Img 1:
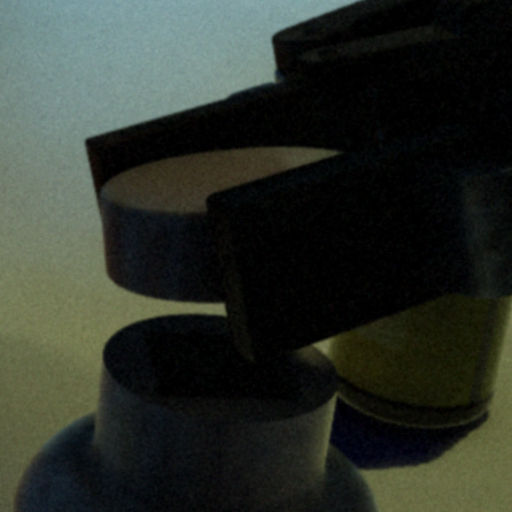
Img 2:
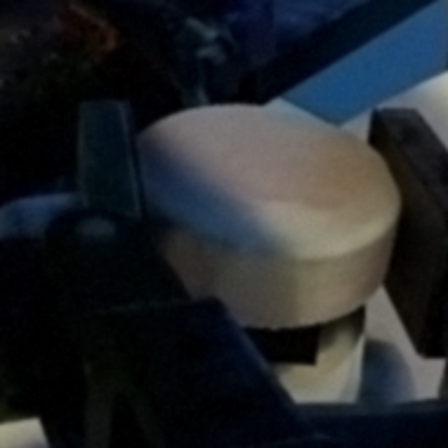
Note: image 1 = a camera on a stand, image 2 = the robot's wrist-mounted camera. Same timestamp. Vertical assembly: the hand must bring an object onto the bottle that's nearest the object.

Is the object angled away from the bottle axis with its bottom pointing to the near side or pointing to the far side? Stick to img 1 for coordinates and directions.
Near side
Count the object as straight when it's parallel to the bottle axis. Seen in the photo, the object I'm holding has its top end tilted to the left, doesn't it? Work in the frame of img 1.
Yes
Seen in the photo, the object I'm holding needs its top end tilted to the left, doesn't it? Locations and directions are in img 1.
No
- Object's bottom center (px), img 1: (247, 260)
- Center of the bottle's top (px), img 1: (221, 364)
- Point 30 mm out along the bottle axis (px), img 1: (248, 170)
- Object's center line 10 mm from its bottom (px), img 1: (241, 192)
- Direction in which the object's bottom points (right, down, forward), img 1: [0.06, 0.95, 0.30]
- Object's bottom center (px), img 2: (253, 242)
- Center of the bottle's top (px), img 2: (255, 309)
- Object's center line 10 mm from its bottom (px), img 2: (263, 184)
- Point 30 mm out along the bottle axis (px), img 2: (252, 164)
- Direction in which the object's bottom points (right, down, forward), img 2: [-0.05, 0.89, 0.45]
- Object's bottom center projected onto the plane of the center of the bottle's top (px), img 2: (254, 317)
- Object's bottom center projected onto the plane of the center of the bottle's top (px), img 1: (232, 364)
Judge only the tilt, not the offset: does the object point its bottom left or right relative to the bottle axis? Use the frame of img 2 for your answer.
Left
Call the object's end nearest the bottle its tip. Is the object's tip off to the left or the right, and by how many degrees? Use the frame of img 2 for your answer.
The left, 9.1°
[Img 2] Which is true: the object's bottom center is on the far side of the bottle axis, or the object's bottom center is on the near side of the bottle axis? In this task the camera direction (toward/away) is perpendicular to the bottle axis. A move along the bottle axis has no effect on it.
Near side
